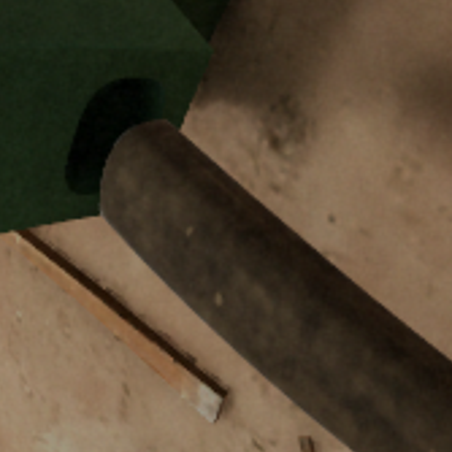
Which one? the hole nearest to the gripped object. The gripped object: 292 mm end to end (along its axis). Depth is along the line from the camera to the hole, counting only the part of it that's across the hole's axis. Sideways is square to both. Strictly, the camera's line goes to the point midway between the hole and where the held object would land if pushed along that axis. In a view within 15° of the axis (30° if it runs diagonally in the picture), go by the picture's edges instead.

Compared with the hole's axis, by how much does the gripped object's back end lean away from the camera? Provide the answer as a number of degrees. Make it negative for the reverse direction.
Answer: 7
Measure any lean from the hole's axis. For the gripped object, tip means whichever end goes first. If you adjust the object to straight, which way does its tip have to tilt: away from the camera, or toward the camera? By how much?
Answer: Away from the camera, 7 degrees
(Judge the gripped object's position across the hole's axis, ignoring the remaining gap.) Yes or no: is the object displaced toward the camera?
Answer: Yes
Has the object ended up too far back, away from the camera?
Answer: No
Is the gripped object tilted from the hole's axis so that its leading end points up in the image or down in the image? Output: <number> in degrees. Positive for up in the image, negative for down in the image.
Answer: -8
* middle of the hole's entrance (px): (115, 137)
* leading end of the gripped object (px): (127, 161)
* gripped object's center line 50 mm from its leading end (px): (273, 299)
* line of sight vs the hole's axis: 45 deg
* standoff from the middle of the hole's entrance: 12.2 mm
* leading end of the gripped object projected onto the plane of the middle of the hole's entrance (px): (106, 131)
